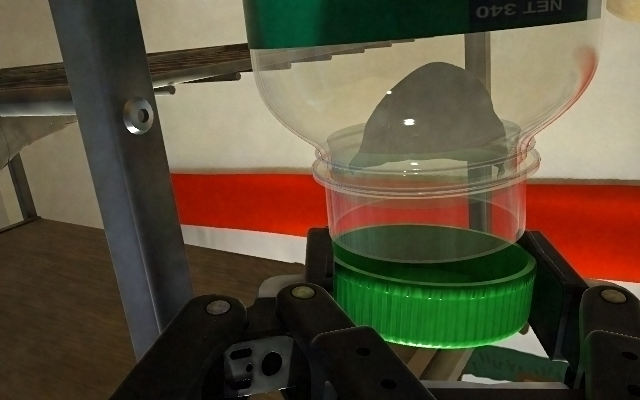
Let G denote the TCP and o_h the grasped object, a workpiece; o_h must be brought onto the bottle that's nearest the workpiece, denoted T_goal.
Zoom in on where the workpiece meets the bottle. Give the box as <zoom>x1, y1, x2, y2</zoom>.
<zoom>250, 30, 620, 400</zoom>
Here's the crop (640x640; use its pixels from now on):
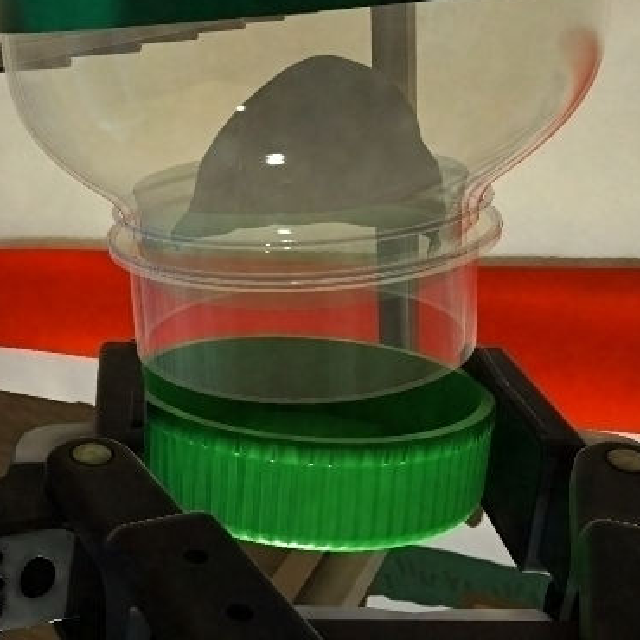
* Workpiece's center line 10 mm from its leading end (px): x=302, y=435
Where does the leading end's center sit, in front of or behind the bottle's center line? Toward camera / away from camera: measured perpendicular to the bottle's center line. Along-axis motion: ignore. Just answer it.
Behind
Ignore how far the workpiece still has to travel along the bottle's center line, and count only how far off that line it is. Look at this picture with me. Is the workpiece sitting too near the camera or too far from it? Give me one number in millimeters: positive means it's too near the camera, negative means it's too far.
-10.6 mm
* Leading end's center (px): x=305, y=378
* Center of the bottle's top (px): x=300, y=335
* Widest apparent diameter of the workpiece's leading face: 369 px
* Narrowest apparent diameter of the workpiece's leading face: 107 px
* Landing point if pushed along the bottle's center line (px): x=302, y=311
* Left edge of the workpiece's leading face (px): x=129, y=368
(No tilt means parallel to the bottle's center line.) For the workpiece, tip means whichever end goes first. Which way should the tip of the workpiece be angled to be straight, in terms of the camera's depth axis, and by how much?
Toward the camera, 7°
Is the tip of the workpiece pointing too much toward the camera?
No
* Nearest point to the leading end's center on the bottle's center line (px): x=303, y=406
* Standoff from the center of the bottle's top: 11.9 mm
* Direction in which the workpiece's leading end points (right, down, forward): [0.01, -0.98, -0.21]
